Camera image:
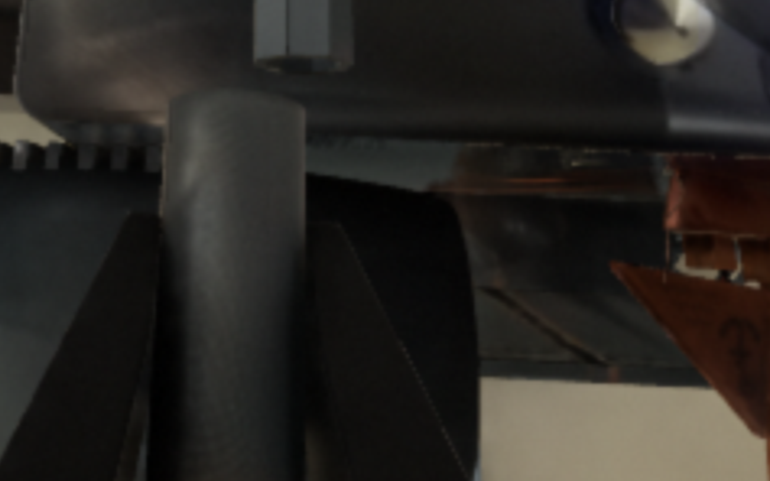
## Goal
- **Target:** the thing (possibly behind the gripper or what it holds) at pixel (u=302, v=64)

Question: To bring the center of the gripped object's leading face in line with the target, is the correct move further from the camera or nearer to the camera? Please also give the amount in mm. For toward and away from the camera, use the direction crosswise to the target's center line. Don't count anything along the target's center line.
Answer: Further, 1.8 mm
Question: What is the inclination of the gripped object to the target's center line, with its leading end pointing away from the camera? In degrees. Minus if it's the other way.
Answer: 9
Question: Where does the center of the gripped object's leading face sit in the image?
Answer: (235, 110)
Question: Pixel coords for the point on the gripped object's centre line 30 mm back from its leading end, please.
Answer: (227, 381)
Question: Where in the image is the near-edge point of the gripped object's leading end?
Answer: (233, 88)
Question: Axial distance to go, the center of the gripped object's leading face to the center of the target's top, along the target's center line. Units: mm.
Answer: 6.4 mm
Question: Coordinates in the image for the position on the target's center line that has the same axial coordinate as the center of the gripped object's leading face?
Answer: (302, 115)
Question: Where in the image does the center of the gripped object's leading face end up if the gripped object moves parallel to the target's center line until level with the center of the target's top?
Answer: (236, 59)
